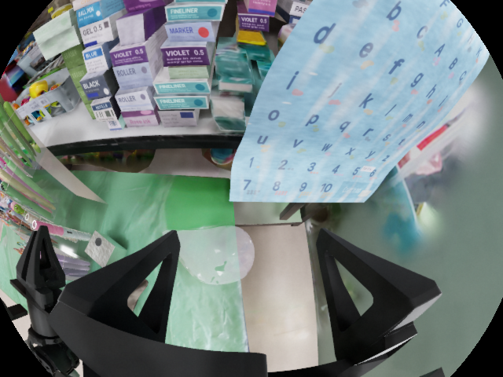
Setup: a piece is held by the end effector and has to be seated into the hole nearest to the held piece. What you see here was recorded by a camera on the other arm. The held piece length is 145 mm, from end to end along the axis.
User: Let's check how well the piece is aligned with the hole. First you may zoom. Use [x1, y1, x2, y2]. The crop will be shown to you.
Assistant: [40, 180, 140, 280]
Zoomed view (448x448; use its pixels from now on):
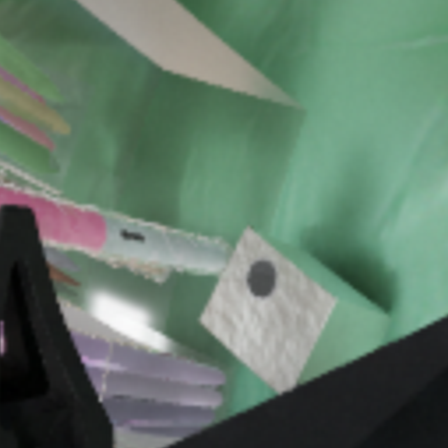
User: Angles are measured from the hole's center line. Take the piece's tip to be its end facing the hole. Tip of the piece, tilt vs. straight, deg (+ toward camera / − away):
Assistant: -2°
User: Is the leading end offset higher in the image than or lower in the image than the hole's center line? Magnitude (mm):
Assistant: Higher, 1.7 mm
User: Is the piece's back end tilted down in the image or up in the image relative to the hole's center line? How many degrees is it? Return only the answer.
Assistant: Down, 7°
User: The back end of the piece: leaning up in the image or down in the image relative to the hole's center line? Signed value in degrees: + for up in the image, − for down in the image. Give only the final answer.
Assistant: -7
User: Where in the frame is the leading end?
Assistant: [221, 258]
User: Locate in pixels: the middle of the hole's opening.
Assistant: [261, 278]
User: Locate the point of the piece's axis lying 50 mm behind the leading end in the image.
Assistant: [147, 243]
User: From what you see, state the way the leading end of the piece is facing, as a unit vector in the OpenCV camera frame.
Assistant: [-0.18, 0.32, 0.93]
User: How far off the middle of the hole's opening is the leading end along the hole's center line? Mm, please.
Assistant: Can't tell exactly from this far: roughly 15 to 58 mm. A closer look would settle it.
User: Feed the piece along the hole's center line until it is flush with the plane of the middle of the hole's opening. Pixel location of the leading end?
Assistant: [261, 274]
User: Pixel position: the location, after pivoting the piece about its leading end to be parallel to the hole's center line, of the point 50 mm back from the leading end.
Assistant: [147, 227]
